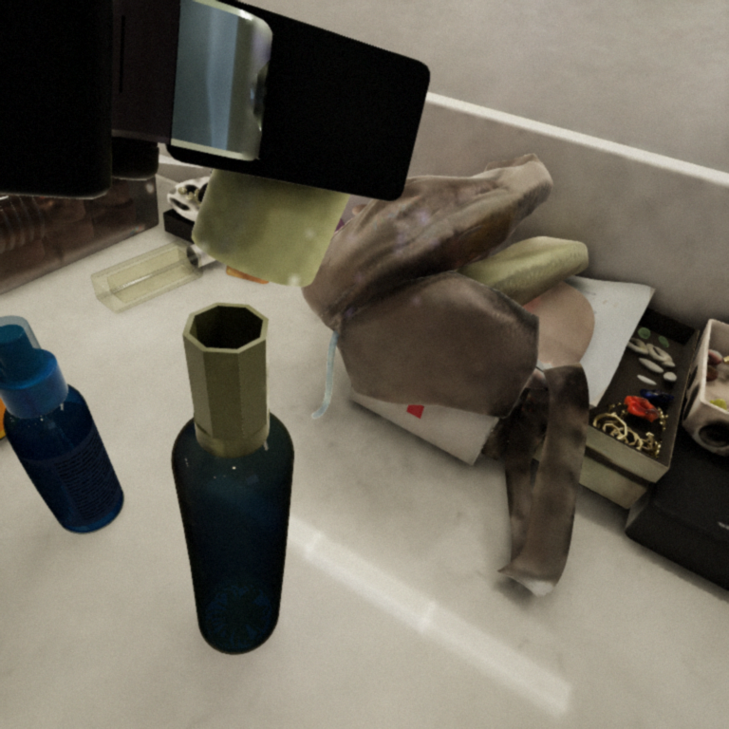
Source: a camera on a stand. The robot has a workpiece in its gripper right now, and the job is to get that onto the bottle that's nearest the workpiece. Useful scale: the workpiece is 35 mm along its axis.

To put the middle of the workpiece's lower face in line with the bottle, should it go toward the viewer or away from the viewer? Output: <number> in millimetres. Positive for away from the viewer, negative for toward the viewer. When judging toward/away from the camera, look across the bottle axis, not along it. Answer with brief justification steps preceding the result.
Lower end at (252, 262), bottle at (226, 326)
Gap along the axis ≈ 23.7 mm
Pushed straight on, it lands at (255, 351)
Its miss has a component of 26.3 px toward the viewer
Scale that way ≈ 2.66 px/mm
Offset = 26.3 / 2.66 = 9.9 mm
=> 9.9
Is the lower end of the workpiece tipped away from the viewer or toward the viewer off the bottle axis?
toward
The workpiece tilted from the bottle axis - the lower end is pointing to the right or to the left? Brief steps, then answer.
Lower end at (252, 262)
10 mm back along its center line: (269, 215)
If it were straight, that would be at (251, 216)
The difference has a component of 19.0 px to the right
At about 5.32 px/mm, that's 19.0 / 5.32 = 3.6 mm
Its top leans asin(3.6 / 10) = 21° that way, so its lower end points to the left
=> left
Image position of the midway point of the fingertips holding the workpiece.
(374, 130)
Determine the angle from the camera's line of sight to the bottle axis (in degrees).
52
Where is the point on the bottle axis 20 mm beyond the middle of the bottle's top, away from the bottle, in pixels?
(221, 253)
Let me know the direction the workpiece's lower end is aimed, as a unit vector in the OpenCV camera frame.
[-0.40, 0.86, 0.31]
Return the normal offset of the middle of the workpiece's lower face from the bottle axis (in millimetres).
11.7
